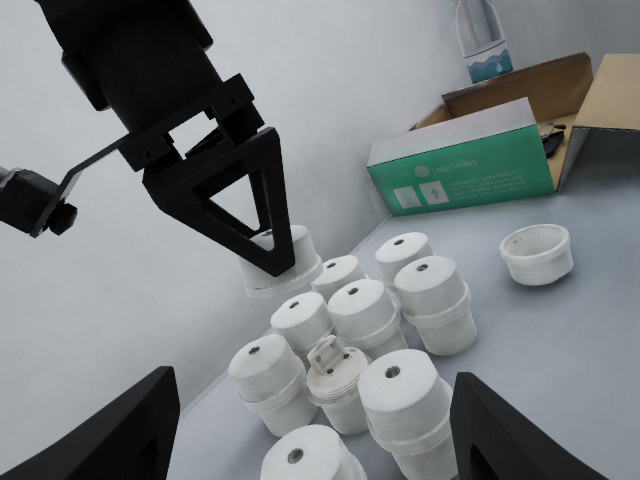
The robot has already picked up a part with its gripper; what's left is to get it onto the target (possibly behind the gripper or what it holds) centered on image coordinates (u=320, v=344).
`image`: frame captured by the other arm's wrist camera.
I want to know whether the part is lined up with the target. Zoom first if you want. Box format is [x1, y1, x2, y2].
[160, 210, 340, 390]
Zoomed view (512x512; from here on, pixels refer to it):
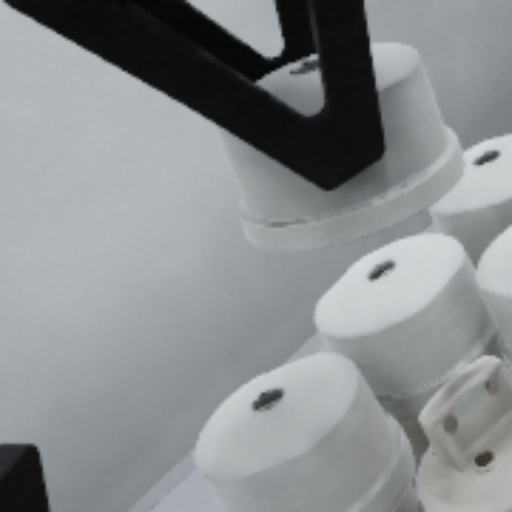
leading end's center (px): [356, 196]
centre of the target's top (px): [456, 382]
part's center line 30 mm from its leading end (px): [312, 71]
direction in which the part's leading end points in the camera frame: [0.29, 0.91, 0.29]
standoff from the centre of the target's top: 52.1 mm
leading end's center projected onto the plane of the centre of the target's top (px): [453, 378]

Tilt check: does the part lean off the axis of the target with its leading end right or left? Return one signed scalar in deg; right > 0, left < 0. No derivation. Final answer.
-8

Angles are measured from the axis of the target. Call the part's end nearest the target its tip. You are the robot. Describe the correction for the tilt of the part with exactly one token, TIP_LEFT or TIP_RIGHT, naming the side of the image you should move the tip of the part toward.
TIP_RIGHT
